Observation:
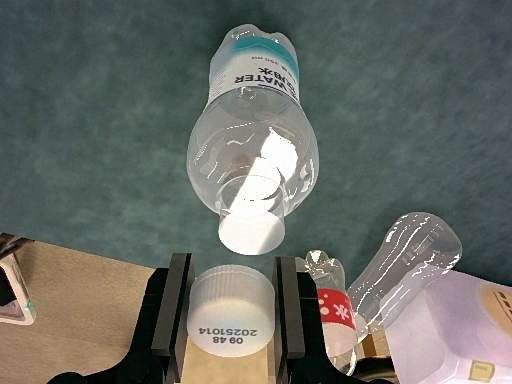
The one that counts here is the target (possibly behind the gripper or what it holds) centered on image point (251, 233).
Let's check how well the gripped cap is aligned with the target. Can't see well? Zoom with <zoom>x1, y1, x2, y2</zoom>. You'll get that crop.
<zoom>130, 174, 340, 384</zoom>
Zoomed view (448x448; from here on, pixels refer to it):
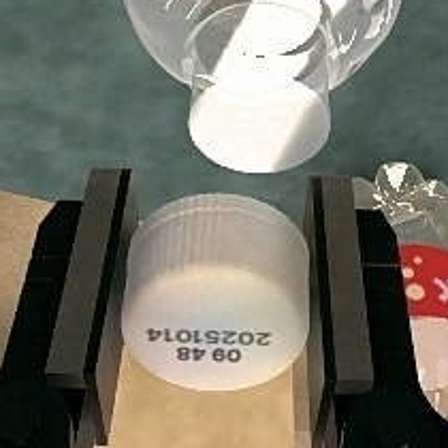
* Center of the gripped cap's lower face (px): [219, 261]
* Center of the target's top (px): [259, 125]
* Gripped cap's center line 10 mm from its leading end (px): [216, 308]
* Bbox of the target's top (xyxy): [188, 73, 329, 172]
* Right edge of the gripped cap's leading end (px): [309, 264]
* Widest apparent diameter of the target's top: 142 px
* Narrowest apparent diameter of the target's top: 99 px
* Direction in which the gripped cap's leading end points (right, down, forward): [-0.01, -0.51, 0.86]
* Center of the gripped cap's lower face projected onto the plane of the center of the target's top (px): [224, 174]
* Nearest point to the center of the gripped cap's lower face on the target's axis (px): [258, 213]

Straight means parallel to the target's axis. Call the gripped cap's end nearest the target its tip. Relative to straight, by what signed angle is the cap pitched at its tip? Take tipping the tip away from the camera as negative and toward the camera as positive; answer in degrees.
-9°

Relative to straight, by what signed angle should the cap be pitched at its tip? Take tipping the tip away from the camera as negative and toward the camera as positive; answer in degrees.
+9°

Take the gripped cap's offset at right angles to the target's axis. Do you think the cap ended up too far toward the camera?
No

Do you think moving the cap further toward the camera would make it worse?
No
